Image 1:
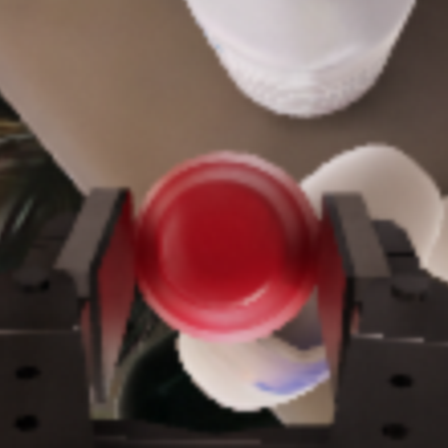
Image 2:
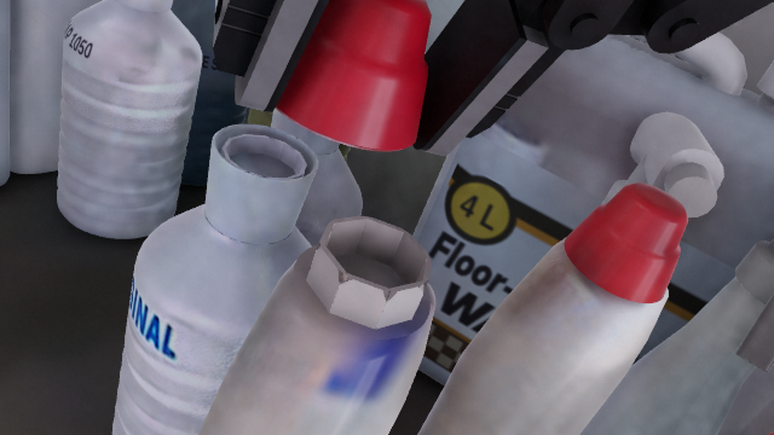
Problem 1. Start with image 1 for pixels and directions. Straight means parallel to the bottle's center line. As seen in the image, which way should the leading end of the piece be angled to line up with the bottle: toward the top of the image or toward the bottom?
top
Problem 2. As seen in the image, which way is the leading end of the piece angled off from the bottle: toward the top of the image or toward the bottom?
bottom
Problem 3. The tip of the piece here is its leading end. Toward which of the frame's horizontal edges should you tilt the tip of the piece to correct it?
Toward the top edge
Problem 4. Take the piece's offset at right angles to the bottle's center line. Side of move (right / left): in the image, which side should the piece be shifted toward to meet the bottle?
Right
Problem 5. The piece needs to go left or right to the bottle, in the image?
Right
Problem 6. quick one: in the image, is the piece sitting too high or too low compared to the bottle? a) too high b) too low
a
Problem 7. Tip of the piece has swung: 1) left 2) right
1
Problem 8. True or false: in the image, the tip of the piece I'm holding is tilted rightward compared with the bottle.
False
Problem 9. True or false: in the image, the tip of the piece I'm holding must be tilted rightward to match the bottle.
True
